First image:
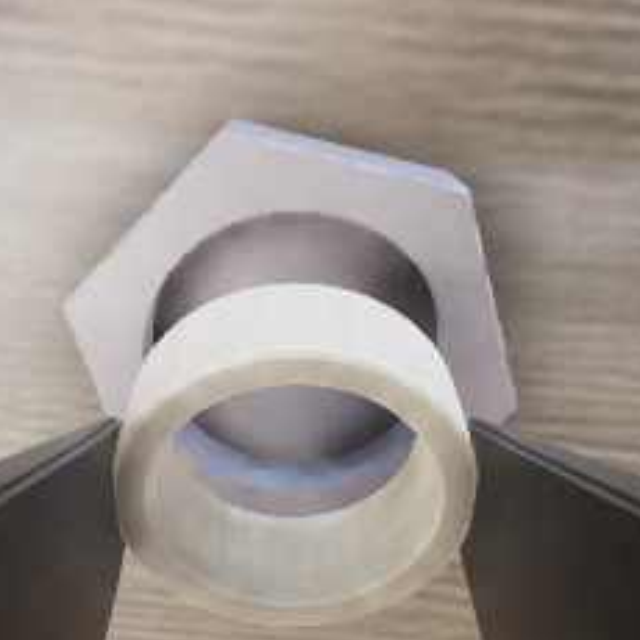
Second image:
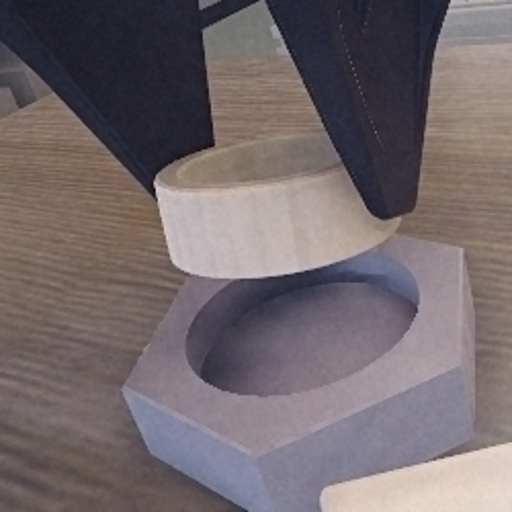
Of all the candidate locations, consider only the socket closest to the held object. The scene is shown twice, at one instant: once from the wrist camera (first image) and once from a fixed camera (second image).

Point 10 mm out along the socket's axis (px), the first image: (295, 387)

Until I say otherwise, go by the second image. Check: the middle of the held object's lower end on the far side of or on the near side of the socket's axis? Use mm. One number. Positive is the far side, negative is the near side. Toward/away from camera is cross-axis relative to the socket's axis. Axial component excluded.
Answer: 2
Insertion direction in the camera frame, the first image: [0.00, -0.31, 0.95]

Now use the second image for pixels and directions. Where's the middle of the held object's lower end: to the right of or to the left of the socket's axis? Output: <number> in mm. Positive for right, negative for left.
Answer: 2
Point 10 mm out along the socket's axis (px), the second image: (288, 268)
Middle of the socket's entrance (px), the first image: (295, 359)
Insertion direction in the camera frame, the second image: [0.22, 0.88, 0.42]
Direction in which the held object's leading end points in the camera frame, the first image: [-0.01, -0.49, 0.87]

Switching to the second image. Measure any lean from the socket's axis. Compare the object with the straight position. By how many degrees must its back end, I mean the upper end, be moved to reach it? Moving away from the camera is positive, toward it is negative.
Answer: -9°
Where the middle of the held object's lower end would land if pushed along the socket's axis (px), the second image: (307, 305)
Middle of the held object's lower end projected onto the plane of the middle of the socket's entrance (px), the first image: (293, 374)
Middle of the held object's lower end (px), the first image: (293, 424)
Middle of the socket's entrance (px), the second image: (301, 312)
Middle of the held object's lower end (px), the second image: (286, 232)
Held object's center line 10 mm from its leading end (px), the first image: (294, 477)

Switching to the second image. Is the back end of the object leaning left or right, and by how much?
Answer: Right, 6°

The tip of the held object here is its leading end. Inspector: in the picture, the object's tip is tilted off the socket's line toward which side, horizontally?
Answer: Left

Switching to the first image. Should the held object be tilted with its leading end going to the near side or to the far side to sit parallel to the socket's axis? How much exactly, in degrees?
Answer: 11° to the far side

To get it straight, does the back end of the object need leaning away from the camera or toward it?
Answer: Toward the camera
